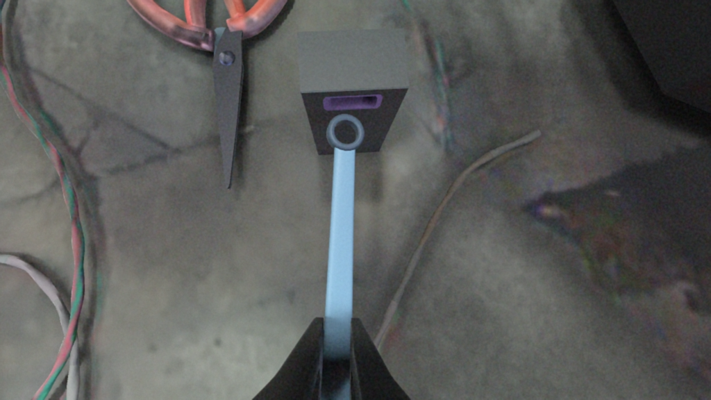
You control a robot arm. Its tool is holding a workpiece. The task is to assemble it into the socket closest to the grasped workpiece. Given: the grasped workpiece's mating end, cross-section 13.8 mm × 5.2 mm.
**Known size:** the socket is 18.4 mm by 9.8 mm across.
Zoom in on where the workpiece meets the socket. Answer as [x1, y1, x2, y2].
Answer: [240, 70, 440, 270]
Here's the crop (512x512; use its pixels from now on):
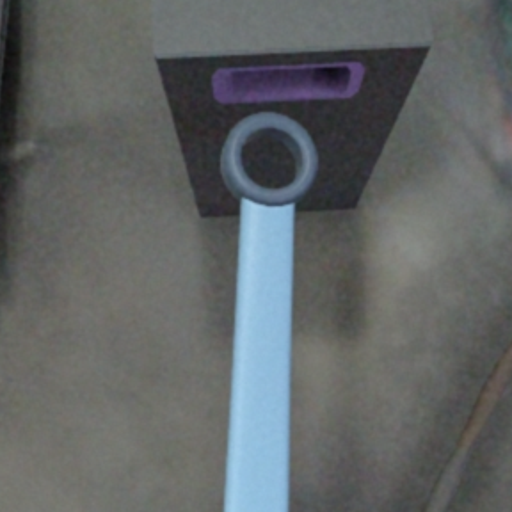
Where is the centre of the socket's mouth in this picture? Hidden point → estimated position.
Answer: (287, 84)
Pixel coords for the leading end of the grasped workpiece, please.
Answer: (271, 116)
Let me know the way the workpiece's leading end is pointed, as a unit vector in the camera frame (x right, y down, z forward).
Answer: [0.03, -0.99, 0.10]
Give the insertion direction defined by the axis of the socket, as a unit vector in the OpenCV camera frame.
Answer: [-0.07, -0.99, 0.11]
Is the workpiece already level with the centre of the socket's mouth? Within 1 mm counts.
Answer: no
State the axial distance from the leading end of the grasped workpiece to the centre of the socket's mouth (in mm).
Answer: 5.8
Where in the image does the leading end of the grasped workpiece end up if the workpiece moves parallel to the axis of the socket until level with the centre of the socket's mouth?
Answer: (268, 78)
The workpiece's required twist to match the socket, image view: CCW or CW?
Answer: CCW
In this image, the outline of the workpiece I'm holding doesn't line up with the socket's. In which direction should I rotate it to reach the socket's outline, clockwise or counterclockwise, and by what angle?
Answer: Counterclockwise, 10.5°.
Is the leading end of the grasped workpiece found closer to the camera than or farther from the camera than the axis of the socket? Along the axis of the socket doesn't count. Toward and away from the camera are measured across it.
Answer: closer
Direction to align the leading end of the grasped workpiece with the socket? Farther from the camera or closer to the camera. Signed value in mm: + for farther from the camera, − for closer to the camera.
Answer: 2.2
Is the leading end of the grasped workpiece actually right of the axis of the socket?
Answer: no
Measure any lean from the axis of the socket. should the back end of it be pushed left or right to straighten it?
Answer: right
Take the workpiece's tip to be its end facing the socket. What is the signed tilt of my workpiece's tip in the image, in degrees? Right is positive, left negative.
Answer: 6.2°
